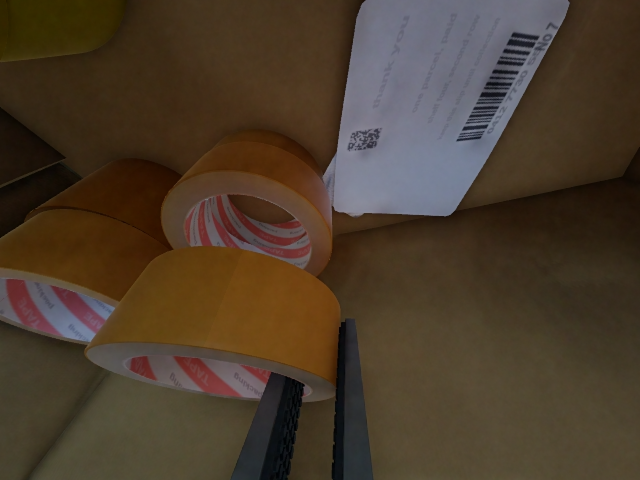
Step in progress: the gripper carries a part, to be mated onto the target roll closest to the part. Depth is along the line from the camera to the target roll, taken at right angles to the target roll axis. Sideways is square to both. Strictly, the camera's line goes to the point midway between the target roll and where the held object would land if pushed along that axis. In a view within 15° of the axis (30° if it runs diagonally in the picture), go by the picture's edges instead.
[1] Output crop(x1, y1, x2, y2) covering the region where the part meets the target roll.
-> crop(30, 70, 420, 460)
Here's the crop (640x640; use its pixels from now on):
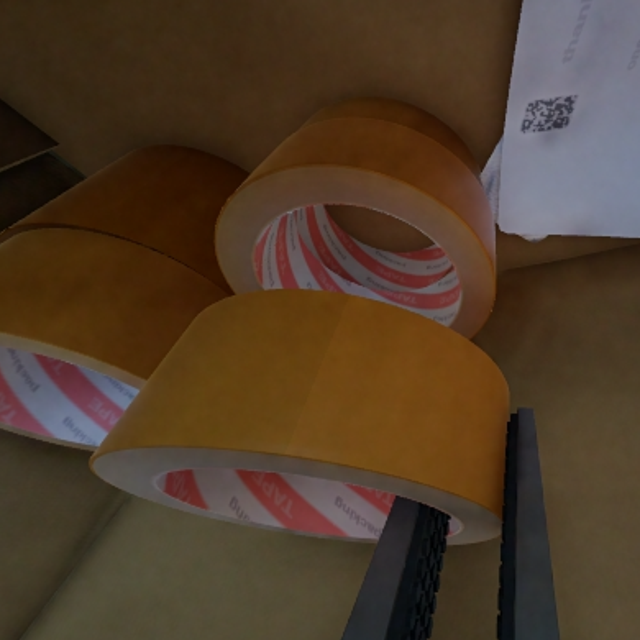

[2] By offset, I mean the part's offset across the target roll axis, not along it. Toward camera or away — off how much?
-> 8.5 mm away from the camera.

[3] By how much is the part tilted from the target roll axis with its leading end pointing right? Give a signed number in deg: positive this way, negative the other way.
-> 1

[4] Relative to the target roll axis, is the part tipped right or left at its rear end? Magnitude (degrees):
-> 1° left

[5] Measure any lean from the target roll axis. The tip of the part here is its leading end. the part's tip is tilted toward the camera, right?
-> yes

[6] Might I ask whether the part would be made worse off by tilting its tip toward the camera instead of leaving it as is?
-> Yes

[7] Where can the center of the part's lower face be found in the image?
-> [357, 388]

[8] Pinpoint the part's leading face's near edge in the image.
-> [390, 302]

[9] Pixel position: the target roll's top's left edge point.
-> [212, 247]

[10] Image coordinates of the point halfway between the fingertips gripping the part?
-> [482, 442]

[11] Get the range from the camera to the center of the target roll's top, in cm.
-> 14.4 cm

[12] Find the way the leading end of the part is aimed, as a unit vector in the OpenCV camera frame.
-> [0.07, -0.73, 0.68]

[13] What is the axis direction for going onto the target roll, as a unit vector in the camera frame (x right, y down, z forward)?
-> [0.02, -0.69, 0.72]

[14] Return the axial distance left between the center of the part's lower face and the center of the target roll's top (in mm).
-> 34.6
